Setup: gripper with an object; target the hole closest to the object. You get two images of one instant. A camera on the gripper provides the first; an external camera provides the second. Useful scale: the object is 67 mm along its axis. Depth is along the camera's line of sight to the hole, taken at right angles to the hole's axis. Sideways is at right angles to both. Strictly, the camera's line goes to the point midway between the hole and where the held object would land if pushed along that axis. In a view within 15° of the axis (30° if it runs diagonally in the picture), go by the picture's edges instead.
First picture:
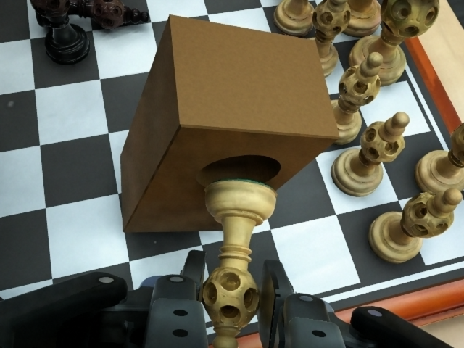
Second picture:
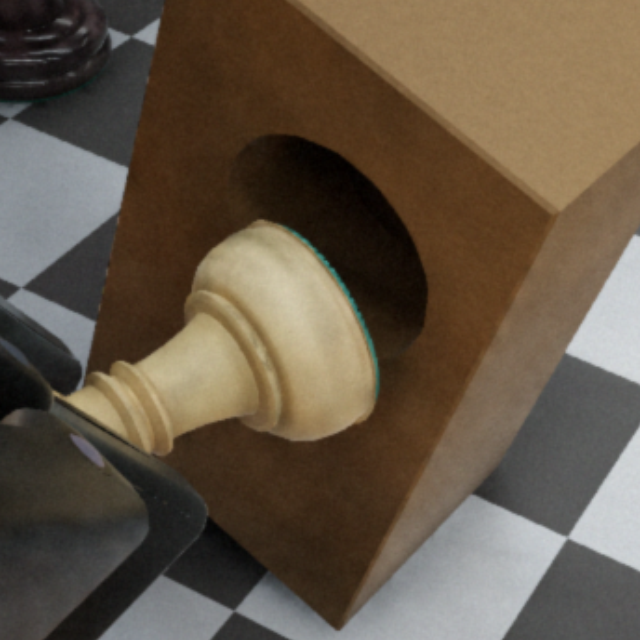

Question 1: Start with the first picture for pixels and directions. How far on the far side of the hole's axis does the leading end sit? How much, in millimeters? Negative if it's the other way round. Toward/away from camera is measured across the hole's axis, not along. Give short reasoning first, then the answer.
The first picture: leading end at (241, 190), hole at (238, 174)
The second picture: leading end at (313, 319), hole at (325, 249)
Let g be the gap along the axis, d the offset away from the first picture's camera, and s the offset to the right in the first picture
s ≈ -0.1 mm
In the first picture it looks 6.9 mm out along the axis: 0.92 g + 0.39 d = 6.9
In the second picture it looks 6.2 mm across the axis (down is positive): 0.71 d + 0.7 s = 6.2
Solving: g = 3.8 mm, d = 8.8 mm
So: 8.8
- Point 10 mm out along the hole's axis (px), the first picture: (242, 198)
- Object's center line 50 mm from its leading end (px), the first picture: (229, 320)
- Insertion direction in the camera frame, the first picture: [-0.13, -0.91, 0.39]
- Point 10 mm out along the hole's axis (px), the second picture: (271, 291)
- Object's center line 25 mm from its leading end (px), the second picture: (140, 415)
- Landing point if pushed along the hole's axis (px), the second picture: (332, 303)
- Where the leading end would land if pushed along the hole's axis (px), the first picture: (239, 182)

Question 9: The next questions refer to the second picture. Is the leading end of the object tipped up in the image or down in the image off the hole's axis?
Down

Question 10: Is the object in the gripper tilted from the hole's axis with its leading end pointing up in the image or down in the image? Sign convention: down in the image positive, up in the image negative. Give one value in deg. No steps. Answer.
9
